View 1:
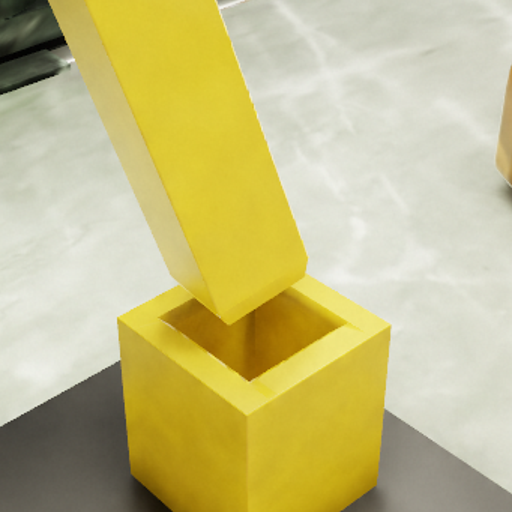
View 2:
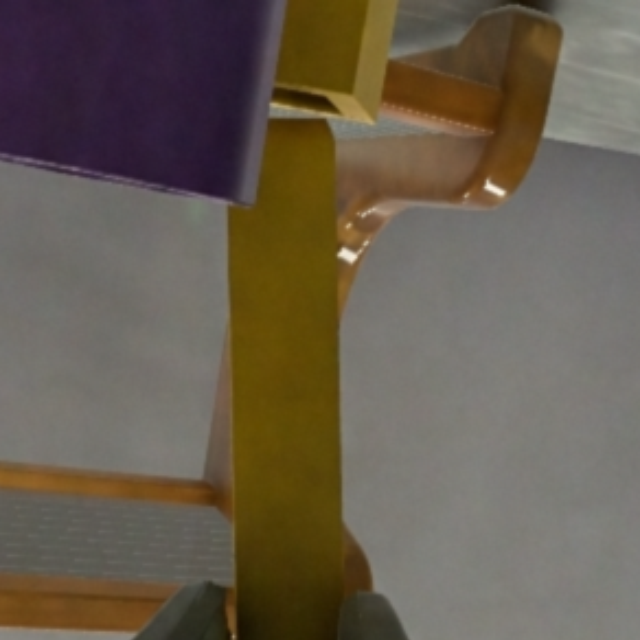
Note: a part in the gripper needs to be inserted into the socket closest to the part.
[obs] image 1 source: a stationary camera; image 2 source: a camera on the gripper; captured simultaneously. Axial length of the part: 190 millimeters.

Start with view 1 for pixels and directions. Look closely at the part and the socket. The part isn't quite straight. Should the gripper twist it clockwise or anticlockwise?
anticlockwise

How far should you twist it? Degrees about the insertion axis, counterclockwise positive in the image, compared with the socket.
+11

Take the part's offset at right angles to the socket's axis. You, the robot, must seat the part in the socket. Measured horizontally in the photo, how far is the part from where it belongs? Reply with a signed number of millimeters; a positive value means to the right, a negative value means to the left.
-1 mm

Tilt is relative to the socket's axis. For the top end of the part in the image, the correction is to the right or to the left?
right

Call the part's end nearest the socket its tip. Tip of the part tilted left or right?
Right

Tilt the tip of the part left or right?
Left

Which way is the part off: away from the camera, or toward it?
away

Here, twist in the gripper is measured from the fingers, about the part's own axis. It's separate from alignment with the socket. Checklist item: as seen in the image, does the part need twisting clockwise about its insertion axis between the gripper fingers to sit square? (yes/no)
No

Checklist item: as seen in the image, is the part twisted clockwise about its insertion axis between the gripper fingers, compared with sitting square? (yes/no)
Yes
